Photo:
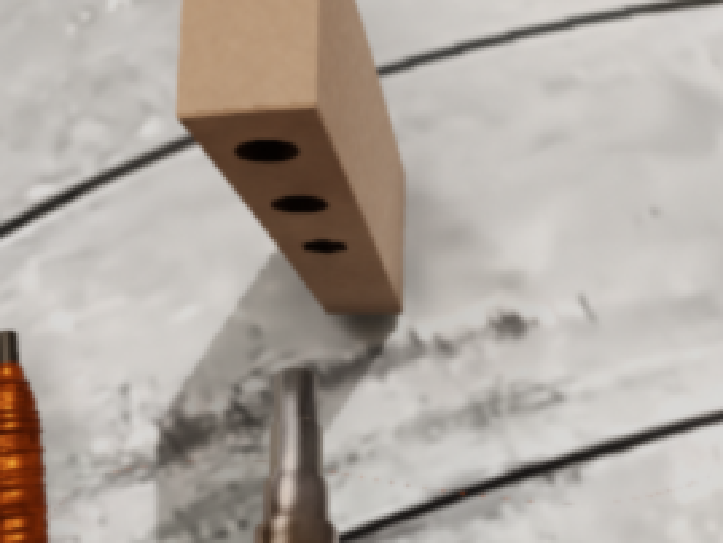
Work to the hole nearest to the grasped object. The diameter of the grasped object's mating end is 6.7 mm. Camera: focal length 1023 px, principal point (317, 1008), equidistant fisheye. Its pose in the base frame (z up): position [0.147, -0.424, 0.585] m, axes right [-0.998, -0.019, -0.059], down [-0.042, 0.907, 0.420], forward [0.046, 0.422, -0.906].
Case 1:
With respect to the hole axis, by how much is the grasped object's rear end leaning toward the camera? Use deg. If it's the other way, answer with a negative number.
24
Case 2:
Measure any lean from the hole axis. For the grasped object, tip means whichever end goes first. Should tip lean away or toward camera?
toward
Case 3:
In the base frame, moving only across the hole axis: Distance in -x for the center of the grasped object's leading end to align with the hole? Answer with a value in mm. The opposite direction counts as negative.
0
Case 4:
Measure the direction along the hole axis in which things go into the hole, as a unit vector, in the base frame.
[0.00, -1.00, 0.00]
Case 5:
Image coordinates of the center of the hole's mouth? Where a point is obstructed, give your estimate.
(299, 204)
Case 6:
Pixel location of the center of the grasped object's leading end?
(296, 375)
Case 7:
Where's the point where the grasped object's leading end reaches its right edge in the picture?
(318, 375)
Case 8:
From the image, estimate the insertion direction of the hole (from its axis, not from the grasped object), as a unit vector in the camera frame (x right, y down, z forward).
[0.02, -0.91, -0.42]
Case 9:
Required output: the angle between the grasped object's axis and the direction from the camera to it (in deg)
55 deg
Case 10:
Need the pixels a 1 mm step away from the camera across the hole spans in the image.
2.3
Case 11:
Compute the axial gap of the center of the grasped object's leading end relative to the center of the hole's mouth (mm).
26 mm
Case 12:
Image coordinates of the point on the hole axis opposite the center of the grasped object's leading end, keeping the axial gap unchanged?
(295, 378)
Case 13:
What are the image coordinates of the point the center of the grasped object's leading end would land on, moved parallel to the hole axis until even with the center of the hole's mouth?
(300, 198)
